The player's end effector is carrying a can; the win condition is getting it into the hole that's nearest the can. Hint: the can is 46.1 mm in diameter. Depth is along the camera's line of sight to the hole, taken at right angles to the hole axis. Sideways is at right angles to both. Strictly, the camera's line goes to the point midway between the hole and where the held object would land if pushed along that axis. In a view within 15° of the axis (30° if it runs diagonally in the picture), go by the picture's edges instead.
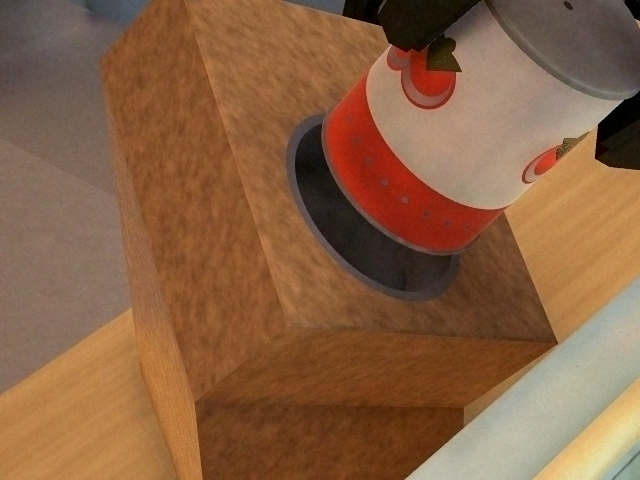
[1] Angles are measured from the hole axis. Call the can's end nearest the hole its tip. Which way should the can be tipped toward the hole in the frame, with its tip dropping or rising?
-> rising
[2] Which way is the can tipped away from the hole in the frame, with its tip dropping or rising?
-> dropping
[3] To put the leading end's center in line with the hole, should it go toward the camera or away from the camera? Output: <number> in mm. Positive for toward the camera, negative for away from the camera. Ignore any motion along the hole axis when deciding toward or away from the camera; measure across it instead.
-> 2.9
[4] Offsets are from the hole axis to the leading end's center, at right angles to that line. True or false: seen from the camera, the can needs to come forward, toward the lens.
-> True
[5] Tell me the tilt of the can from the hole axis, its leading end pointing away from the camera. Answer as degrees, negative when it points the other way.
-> 2
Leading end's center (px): (404, 173)
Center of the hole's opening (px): (375, 204)
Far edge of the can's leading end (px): (445, 138)
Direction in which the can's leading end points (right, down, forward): [-0.54, 0.56, 0.63]
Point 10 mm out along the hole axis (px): (402, 181)
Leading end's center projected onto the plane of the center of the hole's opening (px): (377, 196)
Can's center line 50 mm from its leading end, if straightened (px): (553, 45)
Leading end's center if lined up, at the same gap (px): (402, 182)
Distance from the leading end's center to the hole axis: 3.2 mm
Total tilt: 5 degrees
